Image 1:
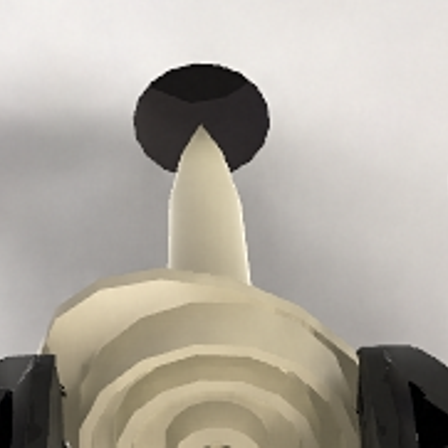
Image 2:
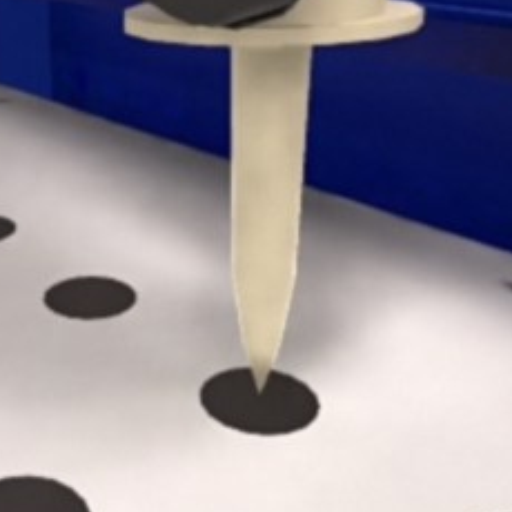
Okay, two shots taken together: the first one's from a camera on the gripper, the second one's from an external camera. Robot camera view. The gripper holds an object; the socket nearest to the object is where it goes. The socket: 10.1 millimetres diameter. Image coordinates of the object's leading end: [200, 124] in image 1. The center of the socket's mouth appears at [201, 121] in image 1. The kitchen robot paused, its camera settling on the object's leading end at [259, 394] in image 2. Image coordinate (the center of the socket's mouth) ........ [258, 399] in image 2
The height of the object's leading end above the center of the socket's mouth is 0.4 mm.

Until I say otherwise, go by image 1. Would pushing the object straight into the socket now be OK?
Yes. It's lined up and straight, so guide it straight in.
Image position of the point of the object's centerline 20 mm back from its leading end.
[208, 280]
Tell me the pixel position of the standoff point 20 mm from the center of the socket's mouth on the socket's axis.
[210, 279]
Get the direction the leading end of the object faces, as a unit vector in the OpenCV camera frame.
[0.06, -0.45, 0.89]
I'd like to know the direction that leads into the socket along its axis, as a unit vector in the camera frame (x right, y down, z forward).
[0.06, -0.45, 0.89]
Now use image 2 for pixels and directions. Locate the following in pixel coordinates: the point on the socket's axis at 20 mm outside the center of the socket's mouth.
[263, 180]
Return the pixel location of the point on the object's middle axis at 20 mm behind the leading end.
[266, 175]
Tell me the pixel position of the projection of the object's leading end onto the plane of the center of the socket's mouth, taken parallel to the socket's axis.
[259, 399]
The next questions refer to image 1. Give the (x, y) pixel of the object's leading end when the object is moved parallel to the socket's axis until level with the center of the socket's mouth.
[200, 121]
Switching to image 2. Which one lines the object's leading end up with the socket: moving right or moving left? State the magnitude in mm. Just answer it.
0.1 mm left
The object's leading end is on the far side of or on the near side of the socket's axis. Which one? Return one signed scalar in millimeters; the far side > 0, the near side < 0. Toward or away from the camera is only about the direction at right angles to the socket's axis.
0.1
